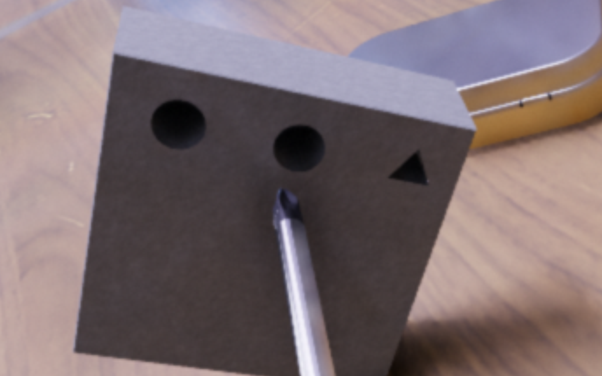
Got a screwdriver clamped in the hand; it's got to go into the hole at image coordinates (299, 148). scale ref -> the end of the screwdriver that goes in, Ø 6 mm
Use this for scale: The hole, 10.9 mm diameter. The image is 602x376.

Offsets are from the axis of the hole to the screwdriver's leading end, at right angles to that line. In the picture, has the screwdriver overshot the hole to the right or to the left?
It has overshot to the left.

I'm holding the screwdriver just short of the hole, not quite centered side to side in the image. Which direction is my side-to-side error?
Leftward.

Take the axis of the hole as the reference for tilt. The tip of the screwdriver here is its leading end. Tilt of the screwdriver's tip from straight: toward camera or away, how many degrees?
Toward, 6°

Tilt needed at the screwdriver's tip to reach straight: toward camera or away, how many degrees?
Away, 6°

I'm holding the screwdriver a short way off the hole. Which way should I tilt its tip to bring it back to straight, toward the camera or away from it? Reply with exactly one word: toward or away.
away

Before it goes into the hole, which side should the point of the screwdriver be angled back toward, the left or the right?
It should be angled back toward the right.

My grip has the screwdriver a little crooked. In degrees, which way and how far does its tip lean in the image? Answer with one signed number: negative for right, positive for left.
2°

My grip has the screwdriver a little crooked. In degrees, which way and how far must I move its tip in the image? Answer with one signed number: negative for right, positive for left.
-2°

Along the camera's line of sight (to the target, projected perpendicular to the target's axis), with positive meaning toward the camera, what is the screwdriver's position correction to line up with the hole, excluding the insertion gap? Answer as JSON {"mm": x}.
{"mm": 8}

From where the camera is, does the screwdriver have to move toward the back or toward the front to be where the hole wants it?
front

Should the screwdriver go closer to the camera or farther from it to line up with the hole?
Closer
